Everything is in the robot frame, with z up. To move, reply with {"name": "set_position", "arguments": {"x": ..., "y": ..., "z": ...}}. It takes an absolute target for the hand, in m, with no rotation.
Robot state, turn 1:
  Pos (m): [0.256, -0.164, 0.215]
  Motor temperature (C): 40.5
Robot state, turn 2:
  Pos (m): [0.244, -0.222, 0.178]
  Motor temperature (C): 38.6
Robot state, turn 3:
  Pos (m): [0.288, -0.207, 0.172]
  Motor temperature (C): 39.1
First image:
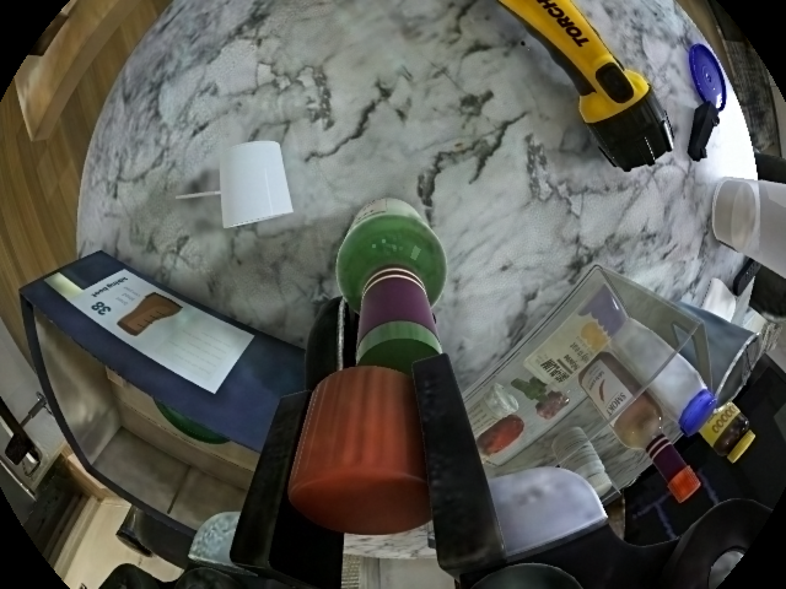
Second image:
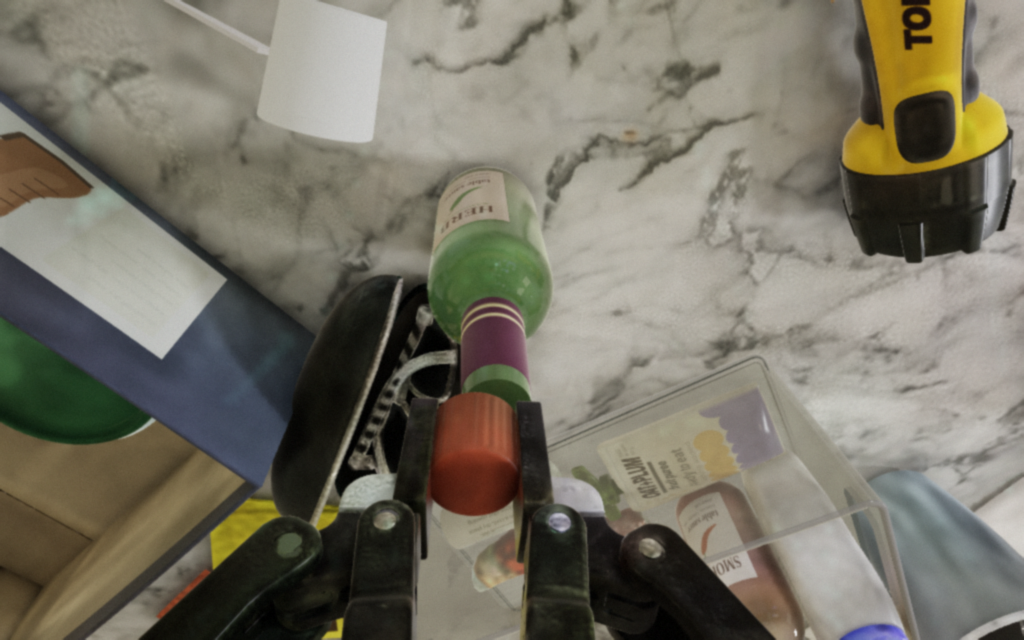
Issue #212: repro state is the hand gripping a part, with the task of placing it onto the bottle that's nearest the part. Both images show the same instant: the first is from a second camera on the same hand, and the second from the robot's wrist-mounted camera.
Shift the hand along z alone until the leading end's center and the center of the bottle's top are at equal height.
{"name": "set_position", "arguments": {"x": 0.288, "y": -0.207, "z": 0.162}}
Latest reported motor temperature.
39.1 C
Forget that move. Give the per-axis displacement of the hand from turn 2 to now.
[0.044, 0.015, -0.006]
